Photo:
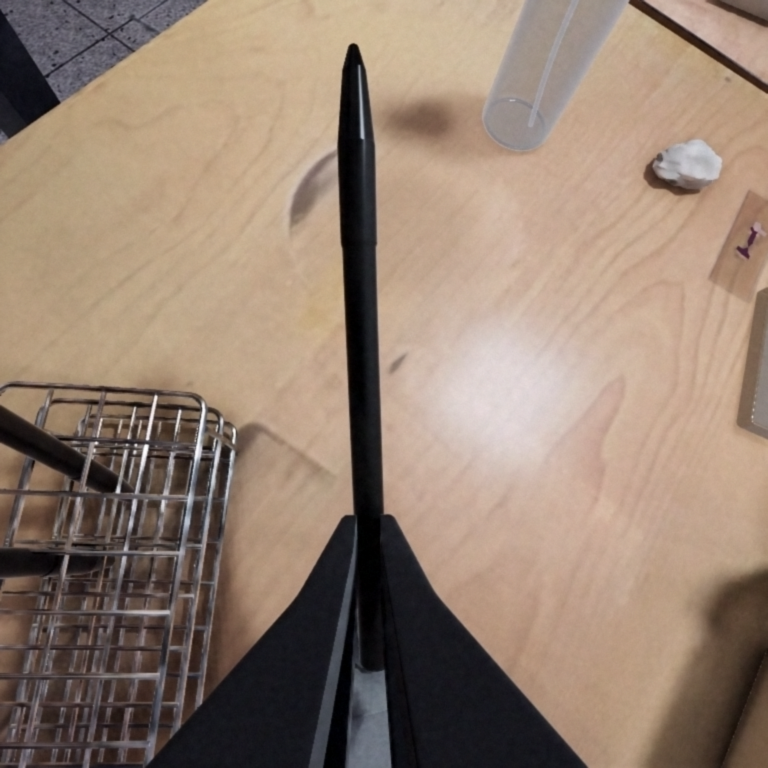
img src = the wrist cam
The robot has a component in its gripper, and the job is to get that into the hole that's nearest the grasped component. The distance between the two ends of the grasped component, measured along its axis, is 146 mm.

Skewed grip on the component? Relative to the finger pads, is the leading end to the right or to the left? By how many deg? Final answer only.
1° right

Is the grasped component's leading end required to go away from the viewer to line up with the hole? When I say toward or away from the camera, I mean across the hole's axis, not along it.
yes

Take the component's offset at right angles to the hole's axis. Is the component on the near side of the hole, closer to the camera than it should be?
Yes

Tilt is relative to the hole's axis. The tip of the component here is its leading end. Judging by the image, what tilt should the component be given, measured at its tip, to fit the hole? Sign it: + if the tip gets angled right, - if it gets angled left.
-13°

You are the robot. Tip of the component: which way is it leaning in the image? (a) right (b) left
a
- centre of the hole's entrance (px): (371, 652)
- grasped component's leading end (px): (374, 660)
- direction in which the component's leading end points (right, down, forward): [0.02, 0.99, 0.16]
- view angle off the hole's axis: 45°
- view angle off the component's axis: 49°
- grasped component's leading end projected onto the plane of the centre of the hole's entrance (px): (372, 666)
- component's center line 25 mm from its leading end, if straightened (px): (392, 581)
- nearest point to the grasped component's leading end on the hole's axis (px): (372, 646)
